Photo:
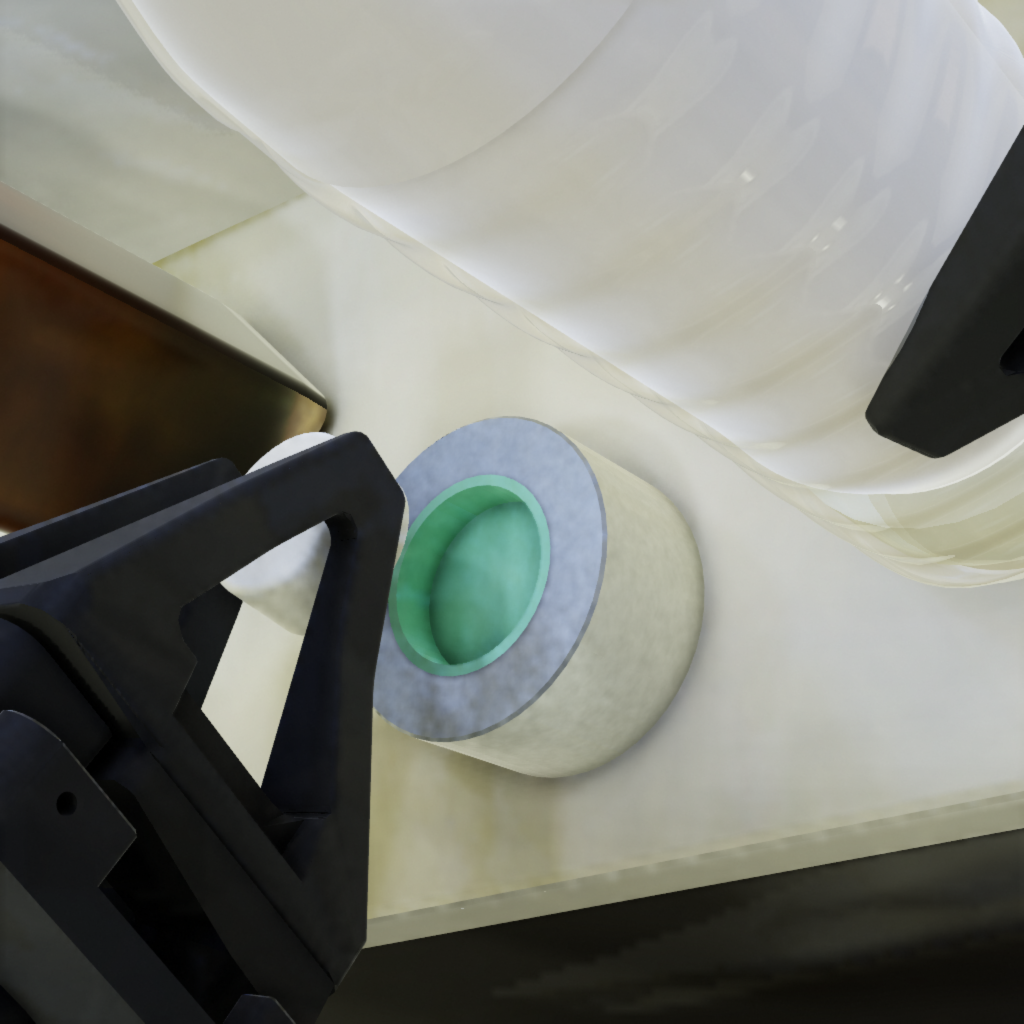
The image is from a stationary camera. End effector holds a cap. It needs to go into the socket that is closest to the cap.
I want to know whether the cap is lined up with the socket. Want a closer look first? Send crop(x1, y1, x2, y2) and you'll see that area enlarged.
crop(200, 370, 610, 780)
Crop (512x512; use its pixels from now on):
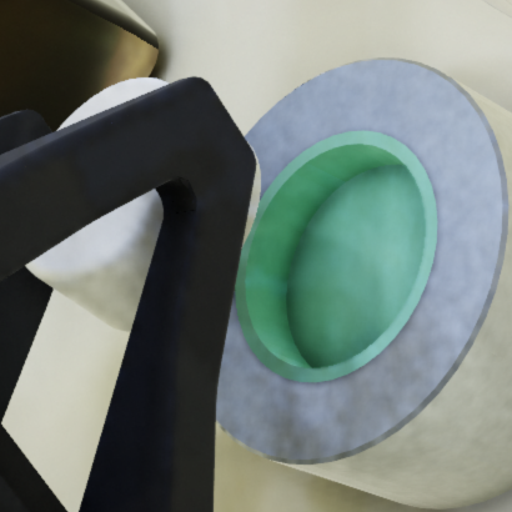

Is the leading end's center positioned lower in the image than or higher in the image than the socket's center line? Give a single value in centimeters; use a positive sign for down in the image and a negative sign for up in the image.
+0.6

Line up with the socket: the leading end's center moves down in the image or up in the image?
up

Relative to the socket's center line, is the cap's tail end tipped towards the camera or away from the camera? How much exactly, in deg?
away, 5°

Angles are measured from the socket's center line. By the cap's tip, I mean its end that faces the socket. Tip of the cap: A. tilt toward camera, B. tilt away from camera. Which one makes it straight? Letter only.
B

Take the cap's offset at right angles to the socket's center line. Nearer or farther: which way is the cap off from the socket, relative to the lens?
Farther

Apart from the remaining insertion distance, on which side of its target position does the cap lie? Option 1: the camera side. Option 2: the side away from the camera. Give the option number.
2

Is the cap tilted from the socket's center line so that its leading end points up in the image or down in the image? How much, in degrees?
down, 10°

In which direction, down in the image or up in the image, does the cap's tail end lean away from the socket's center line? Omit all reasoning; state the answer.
up

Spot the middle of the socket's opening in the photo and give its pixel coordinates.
[332, 254]

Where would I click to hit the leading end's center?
[173, 229]

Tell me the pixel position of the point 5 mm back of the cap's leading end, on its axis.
[147, 210]

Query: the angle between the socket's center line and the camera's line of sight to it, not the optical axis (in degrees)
45°

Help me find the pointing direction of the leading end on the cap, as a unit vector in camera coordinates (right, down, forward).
[0.60, 0.49, 0.63]

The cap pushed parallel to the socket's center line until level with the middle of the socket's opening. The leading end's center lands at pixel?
[298, 282]
